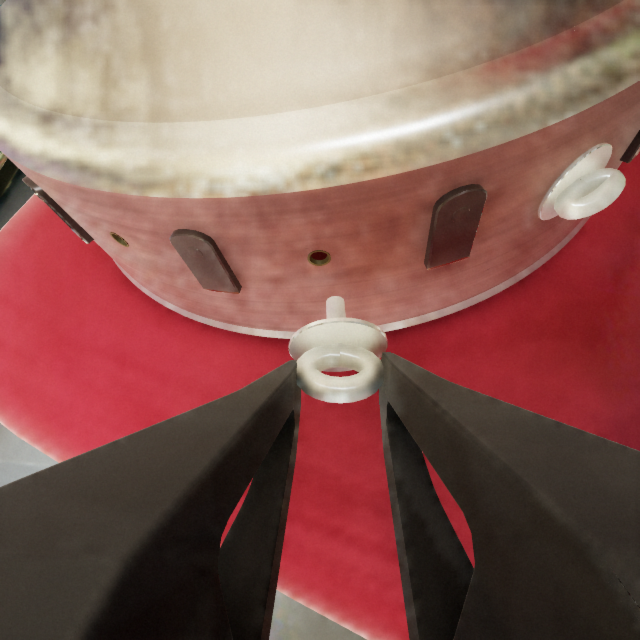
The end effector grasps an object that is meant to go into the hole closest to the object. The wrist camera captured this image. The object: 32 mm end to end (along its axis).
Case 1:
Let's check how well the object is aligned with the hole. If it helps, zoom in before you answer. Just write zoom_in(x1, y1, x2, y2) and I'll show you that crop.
zoom_in(210, 220, 430, 440)
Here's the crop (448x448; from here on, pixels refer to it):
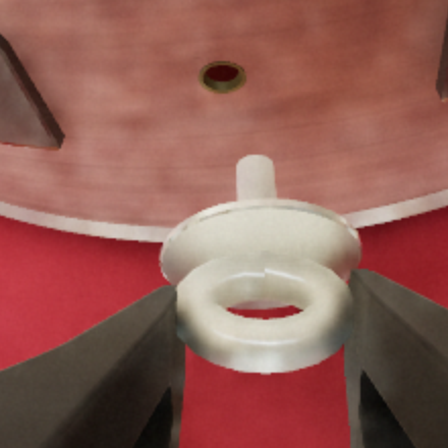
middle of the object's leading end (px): (254, 166)
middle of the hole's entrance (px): (222, 78)
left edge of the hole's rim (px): (203, 79)
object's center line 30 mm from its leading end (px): (267, 358)
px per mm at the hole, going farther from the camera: 3.9
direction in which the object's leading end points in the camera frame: [-0.02, -0.82, 0.57]
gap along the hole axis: 19.1 mm
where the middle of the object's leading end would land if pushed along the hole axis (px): (251, 66)
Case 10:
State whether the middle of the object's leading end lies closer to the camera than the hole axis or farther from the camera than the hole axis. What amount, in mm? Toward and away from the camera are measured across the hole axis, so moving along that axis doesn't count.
closer, 2.9 mm
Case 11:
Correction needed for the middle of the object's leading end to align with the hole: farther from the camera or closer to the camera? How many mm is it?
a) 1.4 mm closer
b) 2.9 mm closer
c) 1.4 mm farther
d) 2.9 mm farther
d
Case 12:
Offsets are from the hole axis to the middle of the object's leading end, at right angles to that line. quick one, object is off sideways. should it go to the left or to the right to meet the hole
to the left
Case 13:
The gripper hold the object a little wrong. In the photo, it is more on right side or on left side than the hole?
Right side
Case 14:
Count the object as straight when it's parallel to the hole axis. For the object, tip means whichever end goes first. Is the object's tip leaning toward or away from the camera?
It's leaning away from the camera.
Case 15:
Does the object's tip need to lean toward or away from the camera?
It needs to lean toward the camera.
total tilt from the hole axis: 5°
